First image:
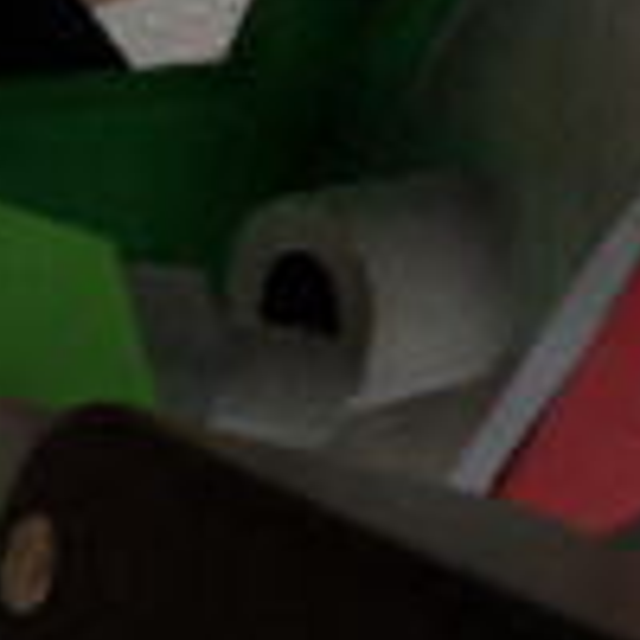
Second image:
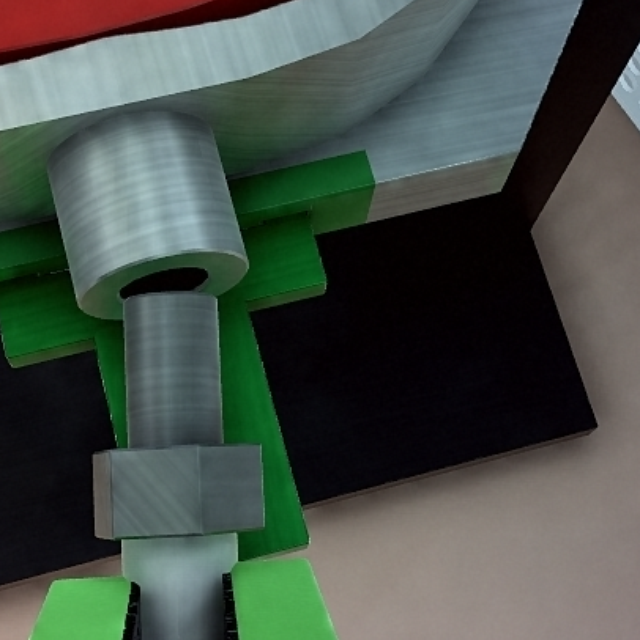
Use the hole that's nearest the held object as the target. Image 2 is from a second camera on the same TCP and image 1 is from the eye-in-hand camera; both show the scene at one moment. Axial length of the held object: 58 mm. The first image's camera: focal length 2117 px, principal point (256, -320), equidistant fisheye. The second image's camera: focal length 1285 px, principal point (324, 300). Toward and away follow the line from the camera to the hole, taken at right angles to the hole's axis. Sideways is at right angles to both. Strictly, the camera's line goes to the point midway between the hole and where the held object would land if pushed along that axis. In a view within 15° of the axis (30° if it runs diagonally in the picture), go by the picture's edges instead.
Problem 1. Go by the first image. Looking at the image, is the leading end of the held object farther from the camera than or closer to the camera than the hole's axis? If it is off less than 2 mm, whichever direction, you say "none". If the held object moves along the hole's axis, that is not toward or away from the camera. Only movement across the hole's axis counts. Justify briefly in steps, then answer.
The first image: leading end at (313, 390), hole at (297, 307)
The second image: leading end at (170, 297), hole at (164, 286)
Let g be the gap along the axis, d the offset away from the first image's camera, and s the offset downward in the first image
s ≈ 7.3 mm
In the first image it looks 0.0 mm out along the axis: 0.78 g + 0.62 d - 0.02 s = 0.0
In the second image it looks 0.3 mm across the axis (right is positive): 0.79 d + 0.61 s = 0.3
Solving: g = 4.4 mm, d = -5.3 mm
=> closer
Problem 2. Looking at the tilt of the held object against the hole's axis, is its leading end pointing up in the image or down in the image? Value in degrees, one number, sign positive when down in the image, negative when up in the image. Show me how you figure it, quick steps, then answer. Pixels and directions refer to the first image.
Leading end at (313, 390)
10 mm back along its center line: (220, 379)
If it were straight, that would be at (218, 410)
The difference has a component of 30.5 px up in the image
At about 12.15 px/mm, that's 30.5 / 12.15 = 2.5 mm
Its rear end leans asin(2.5 / 10) = 14° that way, so its leading end points down in the image
=> +14
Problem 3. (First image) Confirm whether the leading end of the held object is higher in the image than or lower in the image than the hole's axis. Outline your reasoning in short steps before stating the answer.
Leading end at (313, 390), hole at (297, 307)
Gap along the axis ≈ 4.3 mm
Pushed straight in, it lands at (352, 381)
Its miss has a component of 83.4 px down in the image
Scale that way ≈ 11.42 px/mm
Offset = 83.4 / 11.42 = 7.3 mm
=> lower
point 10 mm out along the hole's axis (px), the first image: (206, 324)
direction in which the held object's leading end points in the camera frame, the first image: [0.77, 0.30, 0.57]
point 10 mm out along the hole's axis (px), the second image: (185, 368)
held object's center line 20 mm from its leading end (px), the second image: (177, 485)
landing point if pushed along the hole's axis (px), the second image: (160, 260)
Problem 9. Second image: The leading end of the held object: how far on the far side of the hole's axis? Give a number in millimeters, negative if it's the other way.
-9.0
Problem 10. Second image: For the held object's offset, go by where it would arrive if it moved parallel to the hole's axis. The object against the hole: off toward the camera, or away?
toward the camera
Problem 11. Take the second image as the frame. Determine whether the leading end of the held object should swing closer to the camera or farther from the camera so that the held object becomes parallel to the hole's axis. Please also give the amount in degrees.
9 degrees farther
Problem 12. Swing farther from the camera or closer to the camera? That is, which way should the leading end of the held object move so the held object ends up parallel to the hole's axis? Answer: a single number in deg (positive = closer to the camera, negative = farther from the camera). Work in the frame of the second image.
-9
